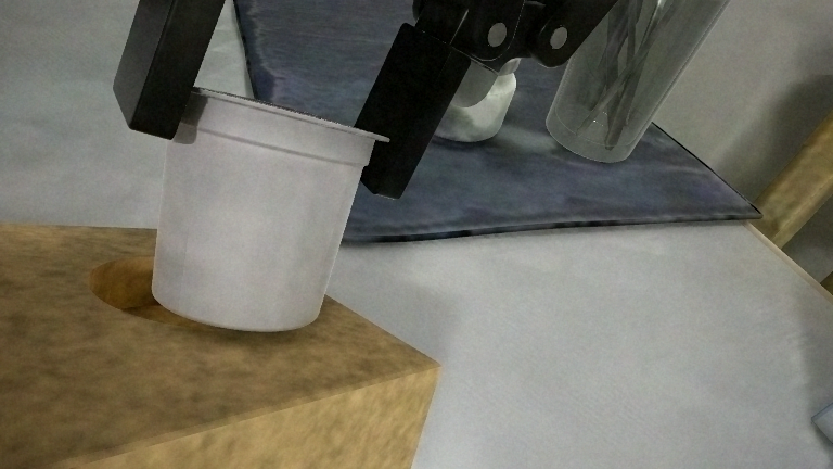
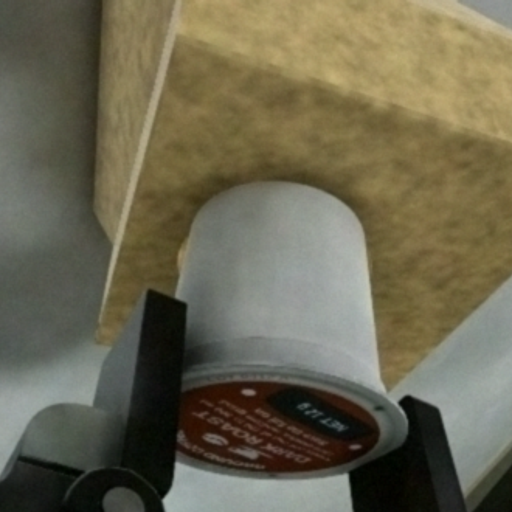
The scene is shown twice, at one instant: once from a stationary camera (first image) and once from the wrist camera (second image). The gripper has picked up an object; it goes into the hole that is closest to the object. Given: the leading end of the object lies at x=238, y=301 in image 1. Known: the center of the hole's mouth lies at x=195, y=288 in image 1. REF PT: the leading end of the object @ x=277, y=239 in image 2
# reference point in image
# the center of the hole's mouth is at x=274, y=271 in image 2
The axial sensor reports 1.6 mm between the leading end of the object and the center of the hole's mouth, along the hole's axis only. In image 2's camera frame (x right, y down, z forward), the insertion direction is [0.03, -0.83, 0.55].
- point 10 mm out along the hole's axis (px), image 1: x=203, y=249
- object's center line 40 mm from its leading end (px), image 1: x=273, y=131
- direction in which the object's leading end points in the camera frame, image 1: [-0.24, 0.96, 0.14]
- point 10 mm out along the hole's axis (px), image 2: x=273, y=306
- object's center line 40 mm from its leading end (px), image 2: x=267, y=409
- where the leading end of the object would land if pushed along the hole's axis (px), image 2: x=277, y=233
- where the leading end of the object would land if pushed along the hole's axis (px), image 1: x=237, y=308

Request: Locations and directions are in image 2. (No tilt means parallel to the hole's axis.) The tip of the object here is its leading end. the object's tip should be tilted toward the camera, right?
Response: no

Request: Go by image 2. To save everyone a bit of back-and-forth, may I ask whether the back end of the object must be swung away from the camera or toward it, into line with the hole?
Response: Toward

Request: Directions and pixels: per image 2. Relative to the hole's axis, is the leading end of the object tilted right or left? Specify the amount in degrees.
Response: right, 1°

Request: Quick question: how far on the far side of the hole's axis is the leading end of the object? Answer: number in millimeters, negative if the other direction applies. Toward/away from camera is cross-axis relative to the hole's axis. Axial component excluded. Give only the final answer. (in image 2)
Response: -13.1

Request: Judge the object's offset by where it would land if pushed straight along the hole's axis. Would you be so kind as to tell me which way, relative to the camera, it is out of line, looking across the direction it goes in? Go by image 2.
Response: Toward the camera

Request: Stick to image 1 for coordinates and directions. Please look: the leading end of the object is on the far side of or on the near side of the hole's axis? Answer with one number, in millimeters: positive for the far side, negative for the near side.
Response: -8.2

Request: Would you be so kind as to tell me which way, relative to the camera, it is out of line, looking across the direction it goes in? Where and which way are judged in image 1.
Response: Toward the camera
